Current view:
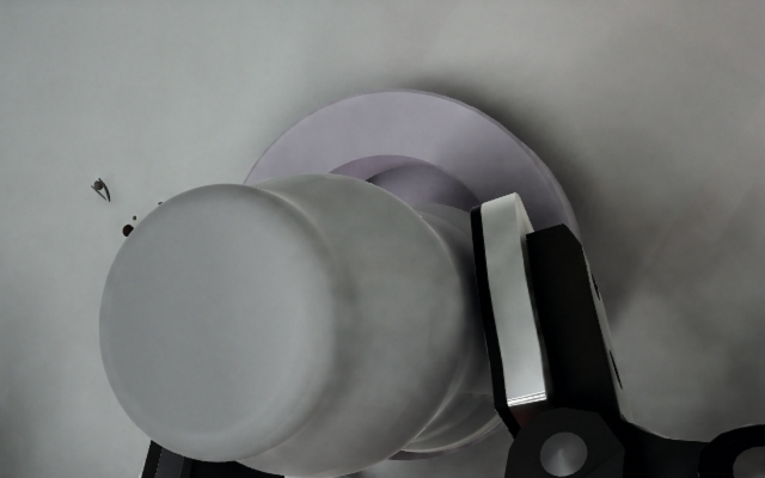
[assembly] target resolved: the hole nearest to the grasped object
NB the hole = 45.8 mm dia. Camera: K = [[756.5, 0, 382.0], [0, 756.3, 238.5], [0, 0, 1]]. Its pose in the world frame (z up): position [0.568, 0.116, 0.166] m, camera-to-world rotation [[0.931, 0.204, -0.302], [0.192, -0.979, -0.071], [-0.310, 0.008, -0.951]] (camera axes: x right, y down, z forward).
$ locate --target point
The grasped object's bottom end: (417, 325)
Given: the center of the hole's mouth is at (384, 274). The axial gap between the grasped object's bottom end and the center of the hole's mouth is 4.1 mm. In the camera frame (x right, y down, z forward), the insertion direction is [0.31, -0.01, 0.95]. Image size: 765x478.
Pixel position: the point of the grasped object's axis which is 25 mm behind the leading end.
(367, 323)
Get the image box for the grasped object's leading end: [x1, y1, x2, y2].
[307, 204, 541, 451]
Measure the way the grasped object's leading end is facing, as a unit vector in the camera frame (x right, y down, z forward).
[0.35, 0.11, 0.93]
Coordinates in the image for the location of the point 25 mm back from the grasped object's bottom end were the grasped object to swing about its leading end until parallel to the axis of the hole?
(374, 344)
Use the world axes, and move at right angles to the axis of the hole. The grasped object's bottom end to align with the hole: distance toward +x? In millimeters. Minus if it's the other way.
-9
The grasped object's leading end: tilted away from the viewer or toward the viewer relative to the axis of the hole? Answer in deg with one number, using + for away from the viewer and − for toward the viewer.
0
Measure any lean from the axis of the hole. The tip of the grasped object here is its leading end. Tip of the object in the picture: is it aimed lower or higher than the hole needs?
lower
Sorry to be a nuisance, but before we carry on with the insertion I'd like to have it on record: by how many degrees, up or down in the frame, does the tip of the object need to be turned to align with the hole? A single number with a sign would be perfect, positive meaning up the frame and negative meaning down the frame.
+7°
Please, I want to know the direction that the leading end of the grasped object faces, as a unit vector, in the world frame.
[0.07, -0.11, -0.99]
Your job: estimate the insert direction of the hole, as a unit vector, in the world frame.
[0.00, 0.00, -1.00]
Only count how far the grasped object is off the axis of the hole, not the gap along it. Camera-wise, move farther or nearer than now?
Farther
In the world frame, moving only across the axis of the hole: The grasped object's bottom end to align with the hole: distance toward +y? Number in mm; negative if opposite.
7
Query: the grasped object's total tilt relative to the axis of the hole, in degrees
7°
